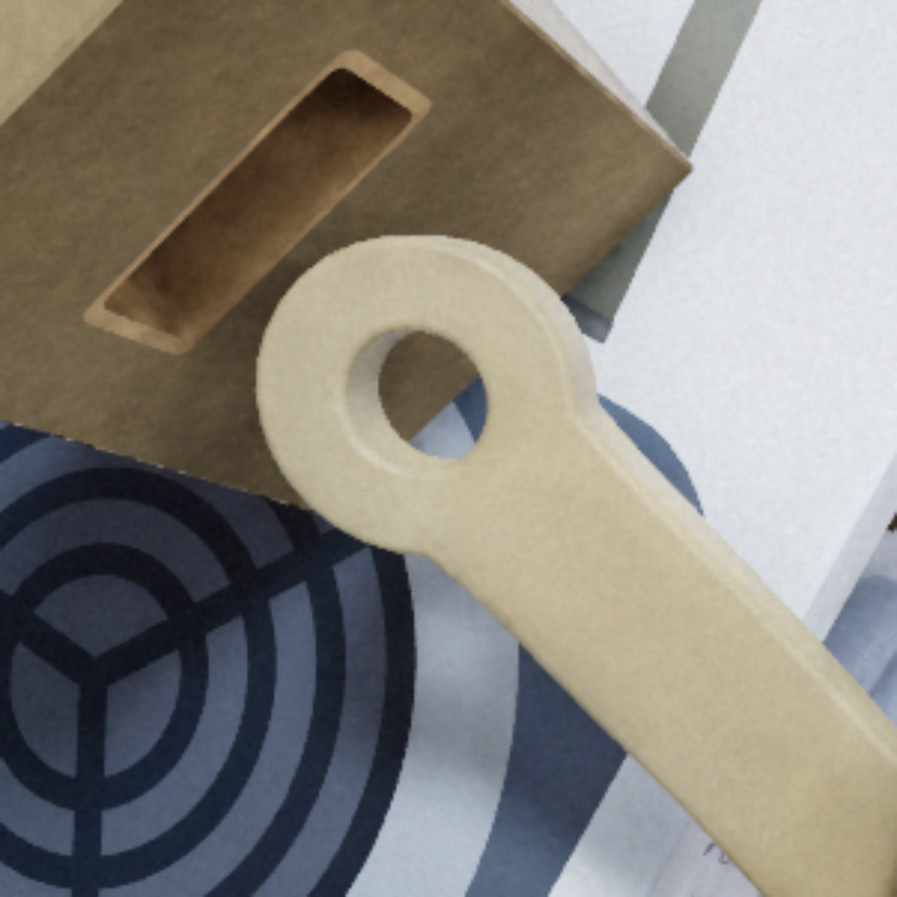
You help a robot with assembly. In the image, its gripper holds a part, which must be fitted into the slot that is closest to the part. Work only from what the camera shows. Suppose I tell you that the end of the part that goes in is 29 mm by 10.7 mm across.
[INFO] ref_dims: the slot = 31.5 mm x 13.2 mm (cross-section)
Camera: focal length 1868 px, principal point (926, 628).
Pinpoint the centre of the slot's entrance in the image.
(261, 209)
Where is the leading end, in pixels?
(314, 277)
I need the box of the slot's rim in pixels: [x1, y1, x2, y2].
[94, 61, 418, 342]
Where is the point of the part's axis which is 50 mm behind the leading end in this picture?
(691, 669)
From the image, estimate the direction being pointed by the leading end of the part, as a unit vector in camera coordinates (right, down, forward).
[-0.68, -0.72, -0.13]
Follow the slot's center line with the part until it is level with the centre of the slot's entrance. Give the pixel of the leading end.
(267, 216)
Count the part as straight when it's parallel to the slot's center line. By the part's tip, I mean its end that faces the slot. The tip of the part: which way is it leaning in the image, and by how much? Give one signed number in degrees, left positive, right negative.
7°
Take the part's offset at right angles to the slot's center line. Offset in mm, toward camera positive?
-2 mm
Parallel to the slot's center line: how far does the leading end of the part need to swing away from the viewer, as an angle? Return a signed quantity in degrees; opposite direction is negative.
+21
